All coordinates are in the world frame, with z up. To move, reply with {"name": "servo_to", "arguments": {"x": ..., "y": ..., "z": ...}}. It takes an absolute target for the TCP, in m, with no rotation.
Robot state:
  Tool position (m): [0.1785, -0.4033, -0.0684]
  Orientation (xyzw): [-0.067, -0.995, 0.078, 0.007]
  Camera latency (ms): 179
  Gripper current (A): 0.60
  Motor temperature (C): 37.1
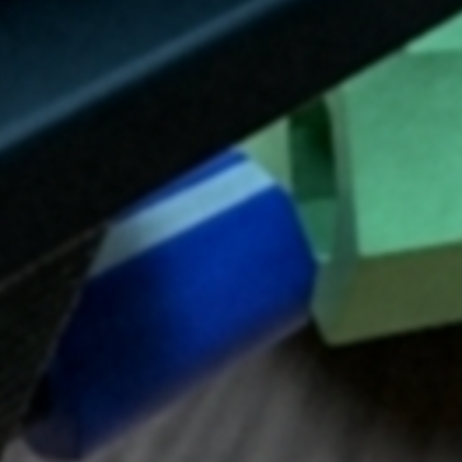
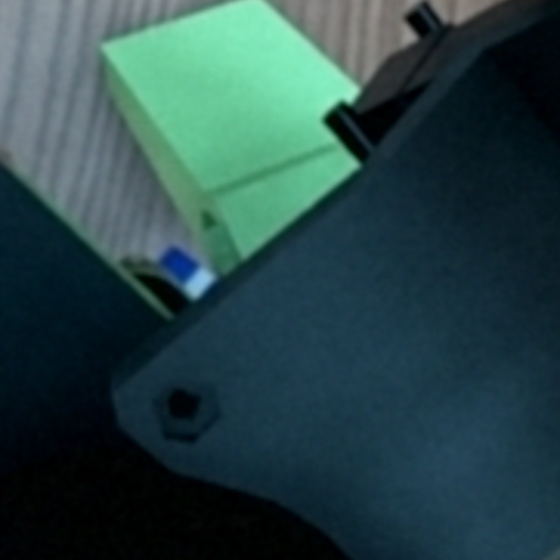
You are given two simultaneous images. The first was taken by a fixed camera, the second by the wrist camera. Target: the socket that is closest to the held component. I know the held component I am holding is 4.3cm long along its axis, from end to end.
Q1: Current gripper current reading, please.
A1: 0.60 A
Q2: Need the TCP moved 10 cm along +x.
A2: {"name": "servo_to", "arguments": {"x": 0.2785, "y": -0.4033, "z": -0.0684}}
